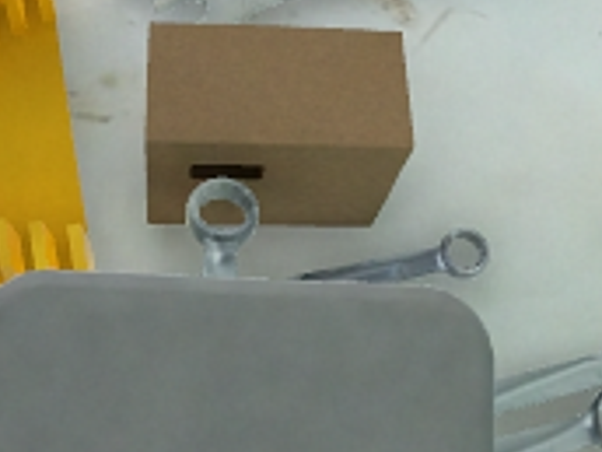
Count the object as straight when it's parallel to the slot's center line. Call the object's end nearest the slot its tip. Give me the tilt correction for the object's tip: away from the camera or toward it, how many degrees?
Toward the camera, 8.5°
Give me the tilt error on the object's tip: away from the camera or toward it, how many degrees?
Away from the camera, 8.5°
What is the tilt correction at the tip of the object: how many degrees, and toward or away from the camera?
8.5° toward the camera
